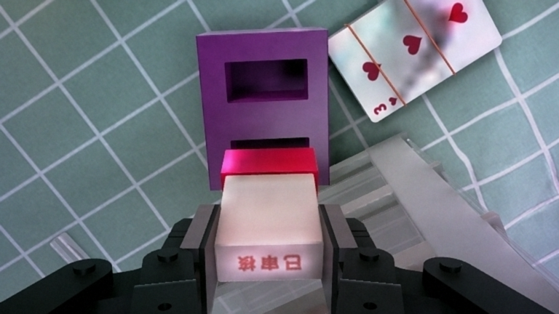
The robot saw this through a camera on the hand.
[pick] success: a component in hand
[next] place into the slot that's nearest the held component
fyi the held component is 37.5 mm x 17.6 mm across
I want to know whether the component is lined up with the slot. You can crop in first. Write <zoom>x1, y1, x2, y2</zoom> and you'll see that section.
<zoom>170, 60, 420, 310</zoom>
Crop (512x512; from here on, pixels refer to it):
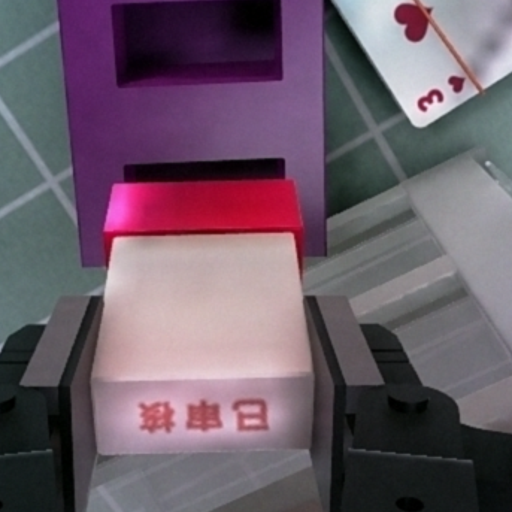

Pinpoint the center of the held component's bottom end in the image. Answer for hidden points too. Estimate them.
(204, 218)

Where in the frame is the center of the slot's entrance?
(205, 199)

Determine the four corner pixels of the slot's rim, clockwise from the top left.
(122, 164), (284, 157), (286, 233), (128, 240)

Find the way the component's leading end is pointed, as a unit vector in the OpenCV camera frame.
[-0.01, -0.45, 0.89]

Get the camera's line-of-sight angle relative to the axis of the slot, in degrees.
17.4°

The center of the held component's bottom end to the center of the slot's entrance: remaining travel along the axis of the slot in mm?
36 mm

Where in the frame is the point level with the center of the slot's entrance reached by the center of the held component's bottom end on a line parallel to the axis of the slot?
(205, 171)

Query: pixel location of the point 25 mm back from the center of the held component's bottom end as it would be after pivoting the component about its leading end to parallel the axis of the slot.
(204, 261)

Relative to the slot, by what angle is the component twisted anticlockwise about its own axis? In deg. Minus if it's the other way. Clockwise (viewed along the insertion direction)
-1.1

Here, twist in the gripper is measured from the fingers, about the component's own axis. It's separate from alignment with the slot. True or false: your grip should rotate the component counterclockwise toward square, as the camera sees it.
False

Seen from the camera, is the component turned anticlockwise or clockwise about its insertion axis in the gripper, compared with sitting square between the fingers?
Anticlockwise

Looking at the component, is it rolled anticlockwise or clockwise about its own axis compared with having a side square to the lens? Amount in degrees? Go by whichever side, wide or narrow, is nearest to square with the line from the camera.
Anticlockwise, 2.0°

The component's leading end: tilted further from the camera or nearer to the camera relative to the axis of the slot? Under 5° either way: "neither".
Nearer

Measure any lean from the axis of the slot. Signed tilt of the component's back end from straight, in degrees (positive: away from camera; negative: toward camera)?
+9.2°

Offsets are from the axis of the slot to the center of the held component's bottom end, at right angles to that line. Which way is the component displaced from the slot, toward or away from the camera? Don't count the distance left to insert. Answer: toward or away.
toward

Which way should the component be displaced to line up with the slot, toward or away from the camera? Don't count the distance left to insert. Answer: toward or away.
away

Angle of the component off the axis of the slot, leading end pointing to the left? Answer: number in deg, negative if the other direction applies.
0.2
